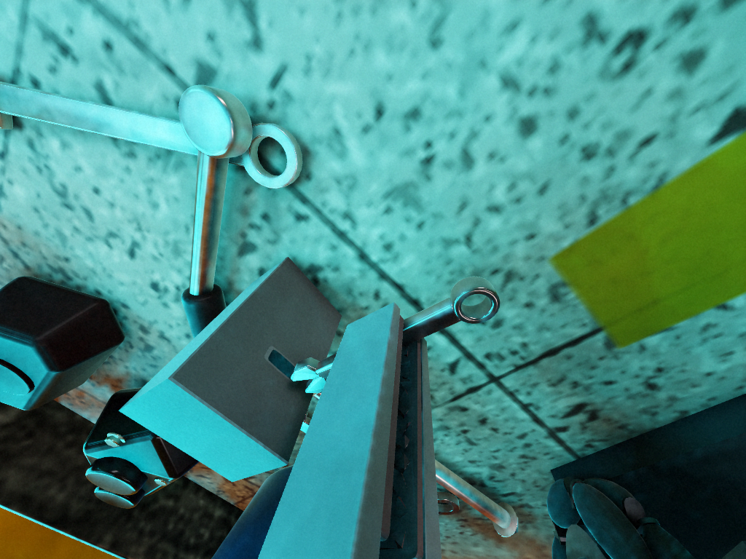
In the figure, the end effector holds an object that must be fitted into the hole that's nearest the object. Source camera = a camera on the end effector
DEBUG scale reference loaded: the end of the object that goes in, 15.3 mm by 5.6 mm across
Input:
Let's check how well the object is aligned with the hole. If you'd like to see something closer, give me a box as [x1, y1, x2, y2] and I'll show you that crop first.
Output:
[260, 330, 390, 460]
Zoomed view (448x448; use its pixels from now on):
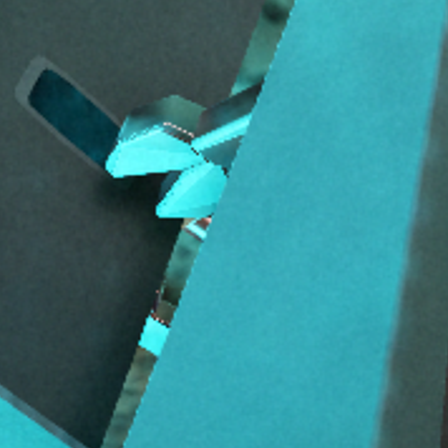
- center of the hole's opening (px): (82, 122)
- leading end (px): (138, 179)
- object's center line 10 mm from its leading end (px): (201, 149)
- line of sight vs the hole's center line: 44 deg
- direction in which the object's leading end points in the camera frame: [-0.80, 0.47, 0.37]
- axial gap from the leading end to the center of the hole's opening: 9 mm
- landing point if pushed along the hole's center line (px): (85, 204)
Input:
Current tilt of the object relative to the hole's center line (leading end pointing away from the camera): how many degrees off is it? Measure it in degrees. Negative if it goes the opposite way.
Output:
0
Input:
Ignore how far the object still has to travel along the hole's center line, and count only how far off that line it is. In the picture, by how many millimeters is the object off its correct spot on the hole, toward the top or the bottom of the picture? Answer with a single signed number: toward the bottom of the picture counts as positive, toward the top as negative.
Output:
+9 mm
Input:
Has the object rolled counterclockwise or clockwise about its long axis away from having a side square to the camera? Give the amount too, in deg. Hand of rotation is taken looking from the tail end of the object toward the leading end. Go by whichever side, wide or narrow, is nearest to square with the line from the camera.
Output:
36 deg counterclockwise
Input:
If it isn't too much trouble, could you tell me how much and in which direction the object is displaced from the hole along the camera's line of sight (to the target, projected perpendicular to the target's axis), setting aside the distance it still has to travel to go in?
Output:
4 mm toward the camera
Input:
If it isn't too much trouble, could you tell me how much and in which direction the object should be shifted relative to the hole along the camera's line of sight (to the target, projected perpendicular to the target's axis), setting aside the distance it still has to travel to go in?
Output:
4 mm away from the camera
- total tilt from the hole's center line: 0 deg
